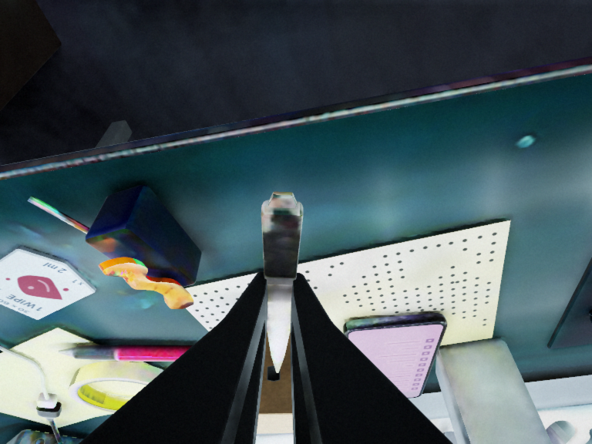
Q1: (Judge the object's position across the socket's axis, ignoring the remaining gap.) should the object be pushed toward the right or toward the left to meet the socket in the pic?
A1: toward the left
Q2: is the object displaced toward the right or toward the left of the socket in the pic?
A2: toward the right
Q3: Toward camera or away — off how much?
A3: 1.5 mm toward the camera.
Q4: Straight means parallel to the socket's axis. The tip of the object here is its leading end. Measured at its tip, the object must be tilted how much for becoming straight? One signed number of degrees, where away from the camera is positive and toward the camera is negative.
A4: -9°
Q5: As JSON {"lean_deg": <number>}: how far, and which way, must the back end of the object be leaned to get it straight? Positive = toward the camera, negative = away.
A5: {"lean_deg": -9}
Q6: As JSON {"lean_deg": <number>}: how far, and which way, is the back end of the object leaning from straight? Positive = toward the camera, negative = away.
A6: {"lean_deg": 9}
